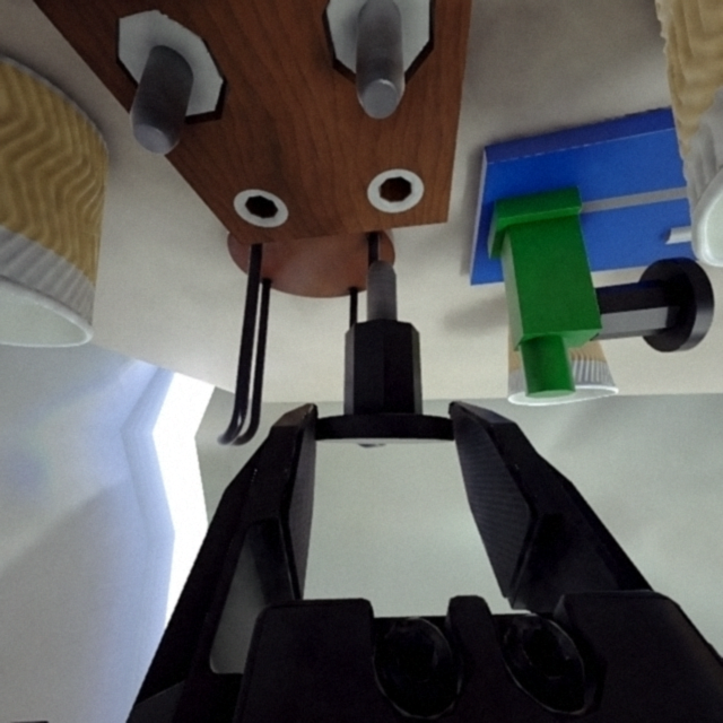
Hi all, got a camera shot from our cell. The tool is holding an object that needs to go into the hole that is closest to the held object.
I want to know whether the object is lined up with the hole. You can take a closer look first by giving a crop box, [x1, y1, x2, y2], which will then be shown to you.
[230, 160, 470, 400]
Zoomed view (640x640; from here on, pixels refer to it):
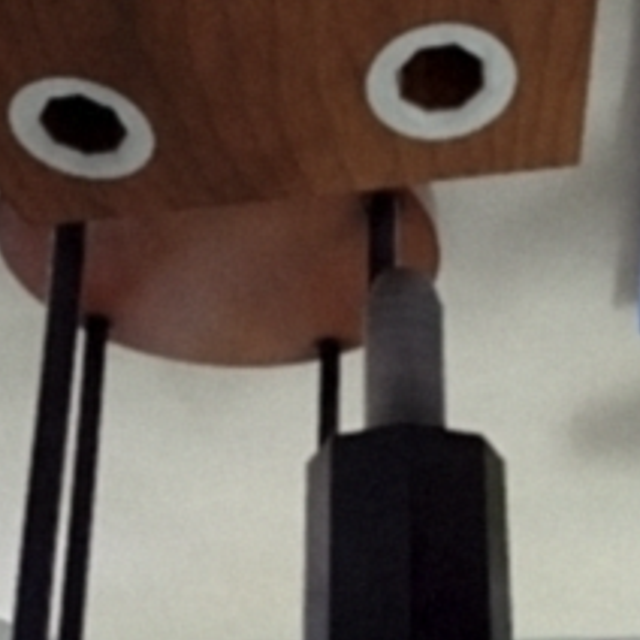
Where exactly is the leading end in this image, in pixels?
(403, 281)
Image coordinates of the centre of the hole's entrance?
(440, 85)
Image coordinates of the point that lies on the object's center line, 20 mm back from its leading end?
(404, 428)
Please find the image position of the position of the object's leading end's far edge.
(404, 298)
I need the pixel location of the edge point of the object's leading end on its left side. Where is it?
(370, 282)
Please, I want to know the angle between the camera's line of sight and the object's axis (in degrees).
59
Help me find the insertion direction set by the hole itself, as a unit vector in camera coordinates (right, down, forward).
[0.00, -0.96, 0.28]
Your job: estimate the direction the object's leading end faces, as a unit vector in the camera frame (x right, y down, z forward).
[0.01, -0.96, 0.27]
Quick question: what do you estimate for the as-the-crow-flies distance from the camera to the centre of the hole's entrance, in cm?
13.6 cm
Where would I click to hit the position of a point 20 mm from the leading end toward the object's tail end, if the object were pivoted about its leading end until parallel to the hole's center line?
(405, 427)
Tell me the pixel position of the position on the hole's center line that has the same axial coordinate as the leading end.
(446, 280)
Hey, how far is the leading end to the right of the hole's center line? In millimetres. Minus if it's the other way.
-5
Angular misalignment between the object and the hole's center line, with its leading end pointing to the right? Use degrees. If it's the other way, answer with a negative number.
0
